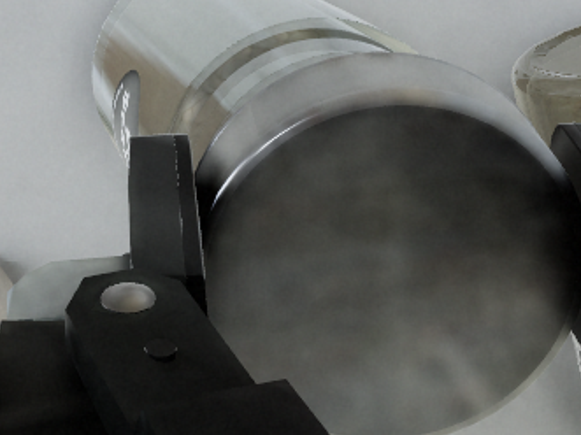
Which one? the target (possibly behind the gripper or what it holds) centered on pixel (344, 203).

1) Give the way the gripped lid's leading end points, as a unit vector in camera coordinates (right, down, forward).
[-0.01, -0.32, 0.95]
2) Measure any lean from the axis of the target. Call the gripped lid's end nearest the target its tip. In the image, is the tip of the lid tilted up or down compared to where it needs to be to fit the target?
up
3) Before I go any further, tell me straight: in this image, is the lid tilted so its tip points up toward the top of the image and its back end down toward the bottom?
Yes
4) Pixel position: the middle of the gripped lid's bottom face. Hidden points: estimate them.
(370, 227)
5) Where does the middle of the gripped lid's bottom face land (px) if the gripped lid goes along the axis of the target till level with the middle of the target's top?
(346, 205)
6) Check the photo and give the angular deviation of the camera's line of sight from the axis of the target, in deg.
23 degrees
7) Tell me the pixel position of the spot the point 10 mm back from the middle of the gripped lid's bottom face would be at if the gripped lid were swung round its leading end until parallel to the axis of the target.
(397, 253)
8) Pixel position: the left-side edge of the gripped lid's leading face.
(182, 224)
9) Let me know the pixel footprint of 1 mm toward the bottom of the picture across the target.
7.7
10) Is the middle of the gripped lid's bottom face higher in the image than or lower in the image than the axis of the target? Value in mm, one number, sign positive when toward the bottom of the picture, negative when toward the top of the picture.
0.2
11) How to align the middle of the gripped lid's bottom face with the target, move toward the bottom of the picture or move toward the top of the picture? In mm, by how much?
Up, 0.2 mm
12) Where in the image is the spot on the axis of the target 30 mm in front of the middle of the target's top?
(427, 283)
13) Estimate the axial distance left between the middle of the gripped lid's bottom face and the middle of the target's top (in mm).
9.4 mm
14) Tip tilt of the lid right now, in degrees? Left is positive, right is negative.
-7°
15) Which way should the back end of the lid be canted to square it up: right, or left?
It should be canted right.
